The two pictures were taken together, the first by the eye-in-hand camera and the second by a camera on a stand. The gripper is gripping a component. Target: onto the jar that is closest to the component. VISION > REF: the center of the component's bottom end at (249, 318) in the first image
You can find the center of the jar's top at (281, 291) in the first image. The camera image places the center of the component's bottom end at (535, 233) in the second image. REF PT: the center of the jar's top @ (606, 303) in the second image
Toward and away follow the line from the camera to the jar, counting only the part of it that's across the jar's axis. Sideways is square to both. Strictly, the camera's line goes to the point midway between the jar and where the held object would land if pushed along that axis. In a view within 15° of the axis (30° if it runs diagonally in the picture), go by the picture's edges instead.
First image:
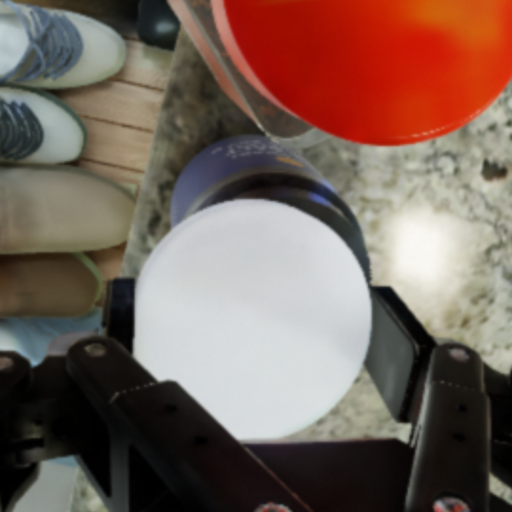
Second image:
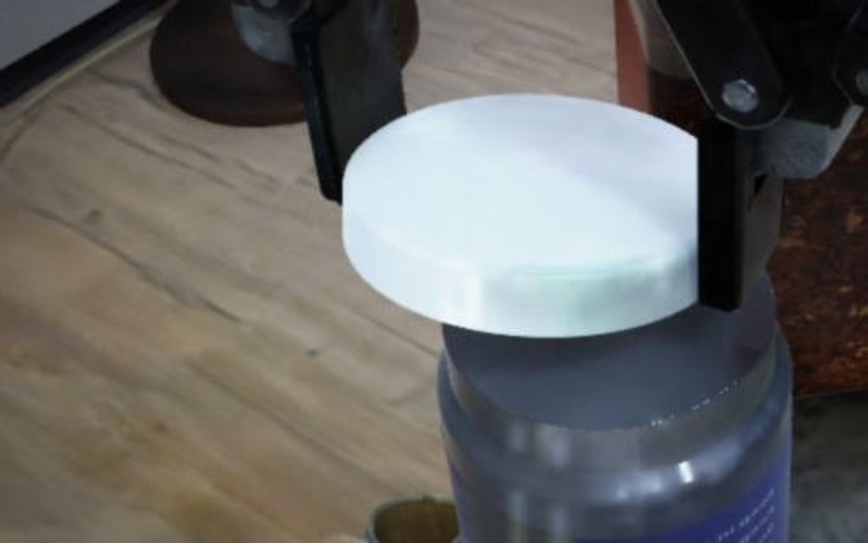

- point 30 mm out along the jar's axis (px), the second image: (599, 168)
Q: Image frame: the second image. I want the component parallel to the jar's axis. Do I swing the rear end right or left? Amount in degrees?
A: left, 6°
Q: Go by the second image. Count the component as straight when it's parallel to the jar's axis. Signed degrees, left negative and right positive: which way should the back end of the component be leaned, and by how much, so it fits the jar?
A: -6°
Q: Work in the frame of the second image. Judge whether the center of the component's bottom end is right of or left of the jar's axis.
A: left
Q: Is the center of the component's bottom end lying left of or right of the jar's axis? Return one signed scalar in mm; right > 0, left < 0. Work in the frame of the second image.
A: -11.2
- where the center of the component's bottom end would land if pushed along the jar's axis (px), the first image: (242, 296)
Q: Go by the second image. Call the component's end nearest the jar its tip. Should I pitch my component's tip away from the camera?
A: Yes.
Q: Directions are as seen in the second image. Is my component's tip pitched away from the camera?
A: No.
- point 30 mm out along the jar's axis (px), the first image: (302, 340)
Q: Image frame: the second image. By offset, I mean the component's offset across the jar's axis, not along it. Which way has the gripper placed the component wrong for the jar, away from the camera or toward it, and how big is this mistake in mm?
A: Away from the camera, 3.4 mm.
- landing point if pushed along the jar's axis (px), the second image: (541, 295)
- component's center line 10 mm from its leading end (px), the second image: (538, 180)
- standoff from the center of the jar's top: 14.4 mm
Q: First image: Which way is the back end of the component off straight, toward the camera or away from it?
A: Toward the camera, by 12°.
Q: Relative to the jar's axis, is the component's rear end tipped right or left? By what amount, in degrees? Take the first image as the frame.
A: right, 6°
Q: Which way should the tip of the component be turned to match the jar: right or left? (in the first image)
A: Right
